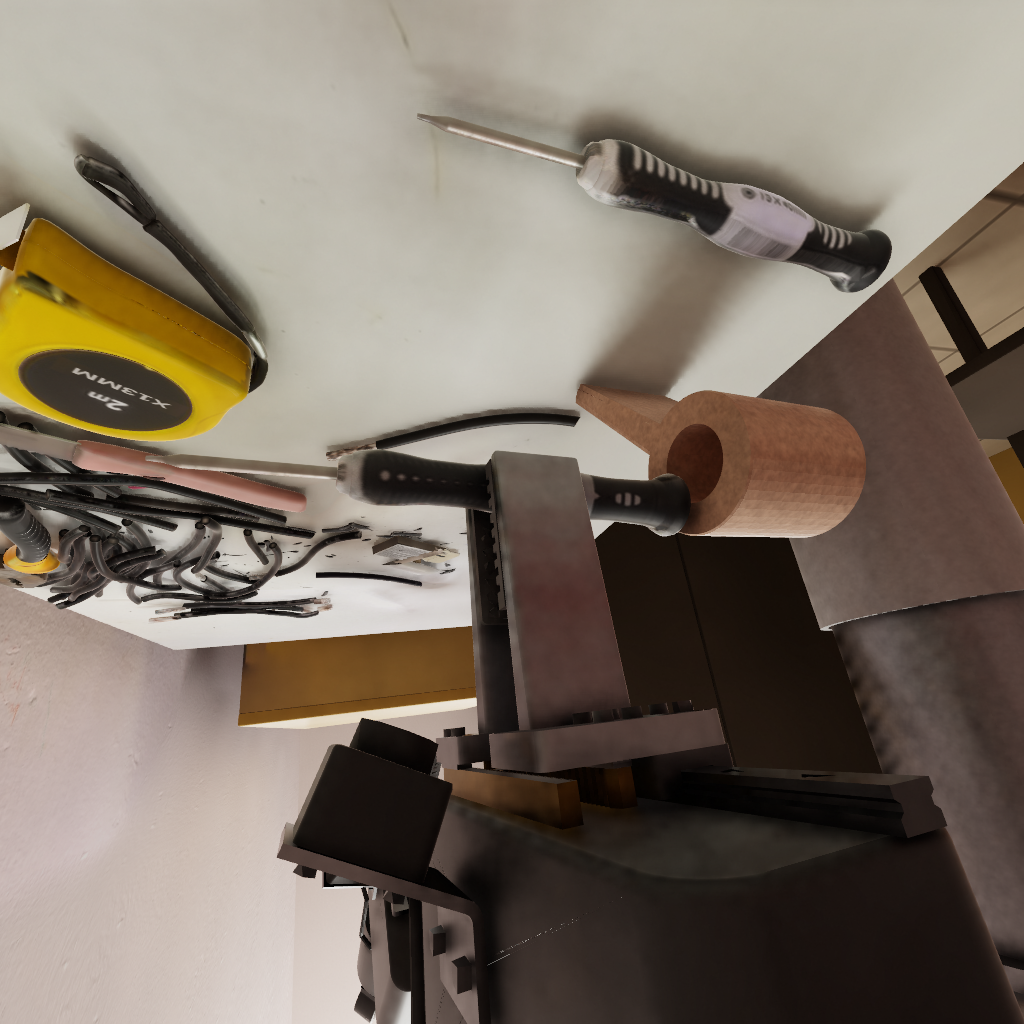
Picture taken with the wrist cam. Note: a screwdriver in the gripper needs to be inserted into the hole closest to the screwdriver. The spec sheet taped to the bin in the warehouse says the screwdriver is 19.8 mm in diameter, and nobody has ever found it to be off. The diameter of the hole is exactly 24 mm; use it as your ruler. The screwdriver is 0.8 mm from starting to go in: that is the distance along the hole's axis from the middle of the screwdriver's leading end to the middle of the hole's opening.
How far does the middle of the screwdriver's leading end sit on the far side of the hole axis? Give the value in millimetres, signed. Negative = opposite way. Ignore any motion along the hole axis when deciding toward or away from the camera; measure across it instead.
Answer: 6

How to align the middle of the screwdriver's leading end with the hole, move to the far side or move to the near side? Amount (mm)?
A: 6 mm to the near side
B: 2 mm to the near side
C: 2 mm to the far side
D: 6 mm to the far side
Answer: A

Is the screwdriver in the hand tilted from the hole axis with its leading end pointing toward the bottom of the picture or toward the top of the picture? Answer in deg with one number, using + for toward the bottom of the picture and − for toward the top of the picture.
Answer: 2

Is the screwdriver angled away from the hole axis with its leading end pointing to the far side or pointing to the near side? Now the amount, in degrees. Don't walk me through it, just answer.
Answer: near side, 1°

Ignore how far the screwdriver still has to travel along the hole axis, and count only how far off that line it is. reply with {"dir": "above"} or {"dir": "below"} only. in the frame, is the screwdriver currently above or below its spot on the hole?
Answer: {"dir": "below"}

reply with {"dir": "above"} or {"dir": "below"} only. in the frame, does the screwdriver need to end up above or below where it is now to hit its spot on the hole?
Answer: {"dir": "above"}
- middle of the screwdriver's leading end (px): (672, 505)
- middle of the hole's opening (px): (692, 463)
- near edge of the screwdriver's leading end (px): (693, 508)
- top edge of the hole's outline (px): (696, 423)
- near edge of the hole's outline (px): (722, 463)
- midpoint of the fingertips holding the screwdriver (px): (518, 480)
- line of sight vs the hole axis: 48°
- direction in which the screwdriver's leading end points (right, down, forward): [0.93, 0.07, 0.37]
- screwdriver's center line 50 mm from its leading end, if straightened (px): (529, 499)
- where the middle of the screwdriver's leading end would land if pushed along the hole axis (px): (674, 505)
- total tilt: 3°
